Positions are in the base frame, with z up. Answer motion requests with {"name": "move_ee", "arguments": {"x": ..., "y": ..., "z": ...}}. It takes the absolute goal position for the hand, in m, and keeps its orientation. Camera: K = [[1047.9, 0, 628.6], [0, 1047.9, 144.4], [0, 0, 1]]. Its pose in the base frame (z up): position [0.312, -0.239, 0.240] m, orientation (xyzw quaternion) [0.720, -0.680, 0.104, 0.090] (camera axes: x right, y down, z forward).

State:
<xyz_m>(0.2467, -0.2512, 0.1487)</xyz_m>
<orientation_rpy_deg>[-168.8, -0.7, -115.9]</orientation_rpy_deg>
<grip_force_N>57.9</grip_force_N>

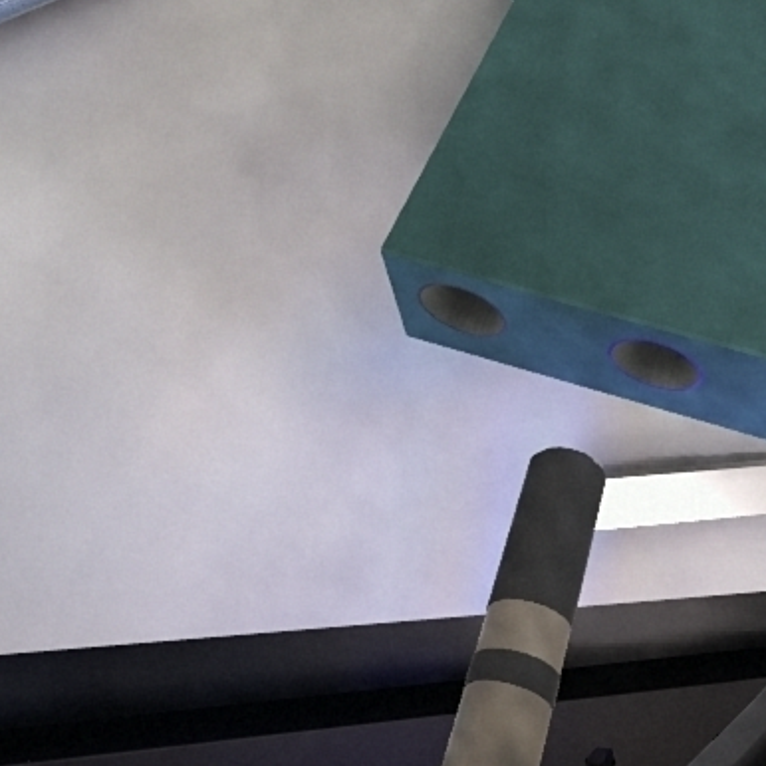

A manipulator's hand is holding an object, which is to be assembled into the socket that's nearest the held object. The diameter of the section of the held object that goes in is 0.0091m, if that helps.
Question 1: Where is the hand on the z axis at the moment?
0.1487 m
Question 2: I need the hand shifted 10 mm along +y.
{"name": "move_ee", "arguments": {"x": 0.2467, "y": -0.2412, "z": 0.1487}}
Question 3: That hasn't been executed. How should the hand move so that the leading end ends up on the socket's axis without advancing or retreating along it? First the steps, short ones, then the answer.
Now at (0.2467, -0.2512, 0.1487)
Move by (-0.0003, -0.0052, 0.0036)
x: 0.2467 - 0.0003 = 0.2464
y: -0.2512 - 0.0052 = -0.2564
z: 0.1487 + 0.0036 = 0.1523
Answer: {"name": "move_ee", "arguments": {"x": 0.2464, "y": -0.2564, "z": 0.1523}}
